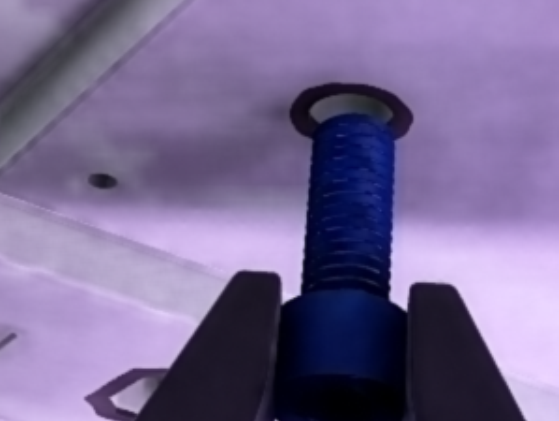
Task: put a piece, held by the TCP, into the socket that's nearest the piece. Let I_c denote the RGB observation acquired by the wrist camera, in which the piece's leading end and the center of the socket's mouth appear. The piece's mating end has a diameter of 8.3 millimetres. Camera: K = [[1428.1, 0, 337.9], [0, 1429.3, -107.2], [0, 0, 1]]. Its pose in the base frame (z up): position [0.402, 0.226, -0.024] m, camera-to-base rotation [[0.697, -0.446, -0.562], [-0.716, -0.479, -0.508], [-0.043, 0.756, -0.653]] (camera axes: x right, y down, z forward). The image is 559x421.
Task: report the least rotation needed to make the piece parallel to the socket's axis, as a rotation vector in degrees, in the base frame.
[3, -2, 0]
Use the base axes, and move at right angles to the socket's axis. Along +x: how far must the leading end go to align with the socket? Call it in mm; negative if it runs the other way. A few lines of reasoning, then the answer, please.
Move right ≈ -0.4 mm, along [0.69, -0.73, 0.00]
Move to the far side ≈ 3.2 mm, along [-0.73, -0.69, 0.00]
x: -0.4 × 0.69 + 3.2 × -0.73 = -2.6 mm
So: -2.6
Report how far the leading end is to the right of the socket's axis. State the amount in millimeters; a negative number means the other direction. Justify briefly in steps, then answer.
Leading end at (354, 137), socket at (350, 117)
Gap along the axis ≈ 4.3 mm
Pushed straight in, it lands at (355, 100)
Its miss has a component of 4.1 px right
Scale that way ≈ 9.73 px/mm
Offset = 4.1 / 9.73 = 0.4 mm
So: 0.4
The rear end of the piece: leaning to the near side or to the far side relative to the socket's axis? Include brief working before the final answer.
Leading end at (354, 137)
20 mm back along its center line: (343, 322)
If it were straight, that would be at (346, 329)
The difference has a component of 6.3 px to the near side
At about 4.7 px/mm, that's 6.3 / 4.7 = 1.3 mm
Its rear end leans asin(1.3 / 20) = 4° that way, so its leading end points to the far side
So: near side
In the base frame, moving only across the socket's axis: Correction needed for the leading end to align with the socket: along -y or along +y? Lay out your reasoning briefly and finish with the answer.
Move right ≈ -0.4 mm, along [0.69, -0.73, 0.00]
Move to the far side ≈ 3.2 mm, along [-0.73, -0.69, 0.00]
y: -0.4 × -0.73 + 3.2 × -0.69 = -1.9 mm
So: -y
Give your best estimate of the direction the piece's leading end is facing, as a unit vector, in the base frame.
[-0.04, -0.06, -1.00]
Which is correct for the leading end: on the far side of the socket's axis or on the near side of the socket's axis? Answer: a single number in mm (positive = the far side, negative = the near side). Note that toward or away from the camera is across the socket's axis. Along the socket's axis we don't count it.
-3.2
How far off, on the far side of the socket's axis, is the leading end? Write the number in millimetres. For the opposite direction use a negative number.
-3.2
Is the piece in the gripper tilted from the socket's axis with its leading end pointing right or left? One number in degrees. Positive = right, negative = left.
1
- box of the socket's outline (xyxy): [308, 94, 393, 139]
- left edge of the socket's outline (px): (308, 115)
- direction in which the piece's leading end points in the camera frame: [0.06, -0.71, 0.70]
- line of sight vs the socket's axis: 58°
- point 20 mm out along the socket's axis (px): (343, 299)
